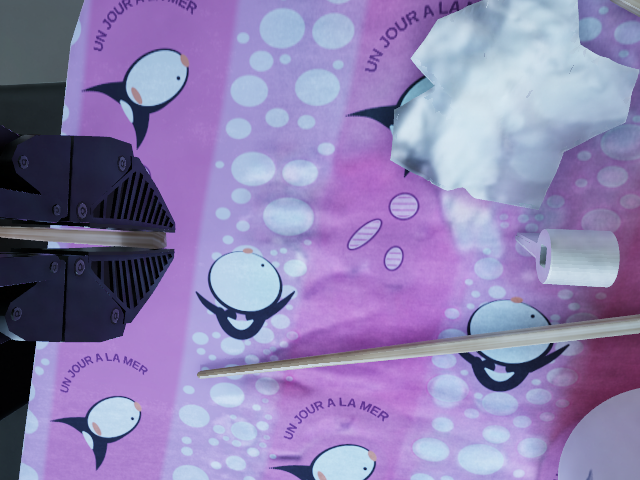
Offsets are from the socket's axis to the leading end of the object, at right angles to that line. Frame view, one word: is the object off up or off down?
down
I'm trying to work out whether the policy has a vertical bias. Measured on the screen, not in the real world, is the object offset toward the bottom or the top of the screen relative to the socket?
Bottom
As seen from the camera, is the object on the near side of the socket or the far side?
near
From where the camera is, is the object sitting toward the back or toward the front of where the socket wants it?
front
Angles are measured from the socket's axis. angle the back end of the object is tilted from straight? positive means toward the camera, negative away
-23°
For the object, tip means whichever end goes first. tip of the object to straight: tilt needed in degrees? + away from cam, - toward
+23°
